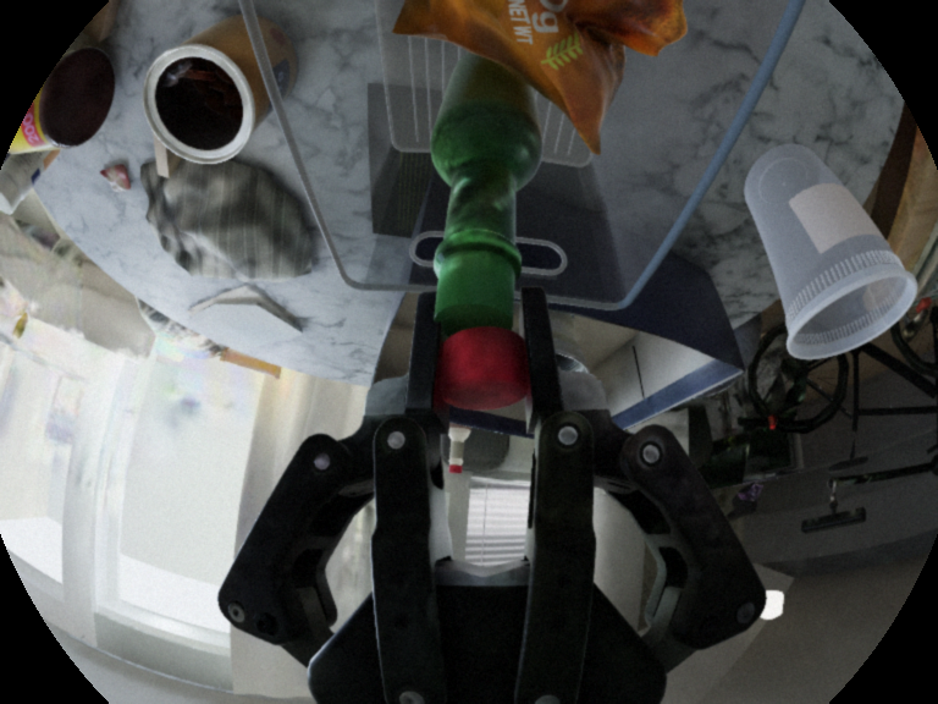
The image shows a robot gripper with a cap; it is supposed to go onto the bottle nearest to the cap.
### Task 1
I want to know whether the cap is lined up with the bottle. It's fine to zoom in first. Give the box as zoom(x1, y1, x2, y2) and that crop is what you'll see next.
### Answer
zoom(370, 280, 530, 440)
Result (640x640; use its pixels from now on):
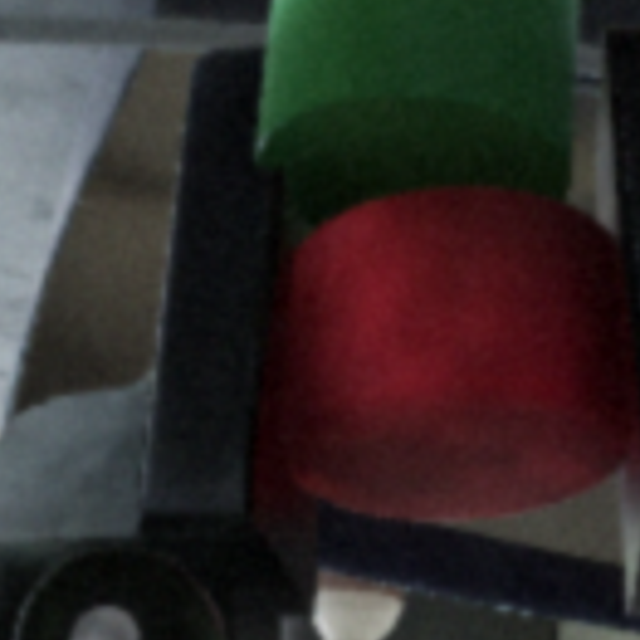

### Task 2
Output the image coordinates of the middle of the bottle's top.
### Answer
(412, 181)

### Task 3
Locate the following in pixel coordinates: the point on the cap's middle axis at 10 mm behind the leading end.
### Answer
(460, 409)

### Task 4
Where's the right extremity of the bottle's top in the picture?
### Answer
(571, 192)

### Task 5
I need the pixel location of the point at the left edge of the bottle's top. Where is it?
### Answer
(253, 171)

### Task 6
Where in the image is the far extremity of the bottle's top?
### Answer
(410, 251)

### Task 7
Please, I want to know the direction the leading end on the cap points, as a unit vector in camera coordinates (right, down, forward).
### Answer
[-0.01, -0.86, 0.50]

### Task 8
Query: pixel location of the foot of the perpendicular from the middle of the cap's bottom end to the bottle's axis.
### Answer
(408, 226)

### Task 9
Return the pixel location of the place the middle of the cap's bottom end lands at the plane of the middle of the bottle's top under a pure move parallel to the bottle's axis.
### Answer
(457, 237)

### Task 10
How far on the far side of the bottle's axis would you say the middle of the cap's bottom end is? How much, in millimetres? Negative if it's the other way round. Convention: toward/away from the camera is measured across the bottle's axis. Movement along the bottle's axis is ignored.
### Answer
7.8

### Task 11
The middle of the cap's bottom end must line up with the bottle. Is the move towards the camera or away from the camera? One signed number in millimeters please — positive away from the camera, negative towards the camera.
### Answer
-7.8

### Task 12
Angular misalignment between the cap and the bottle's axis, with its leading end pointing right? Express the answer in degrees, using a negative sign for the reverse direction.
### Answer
-5

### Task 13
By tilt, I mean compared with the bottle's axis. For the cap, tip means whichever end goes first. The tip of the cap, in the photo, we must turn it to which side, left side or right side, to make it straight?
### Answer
right

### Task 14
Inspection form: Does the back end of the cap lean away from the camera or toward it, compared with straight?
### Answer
The back end leans 6° toward the camera.

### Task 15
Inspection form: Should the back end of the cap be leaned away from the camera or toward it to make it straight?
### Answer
The back end should be leaned 6° away from the camera.

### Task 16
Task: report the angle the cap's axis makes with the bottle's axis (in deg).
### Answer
7°

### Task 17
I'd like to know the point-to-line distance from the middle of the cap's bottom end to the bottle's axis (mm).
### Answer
8.5 mm
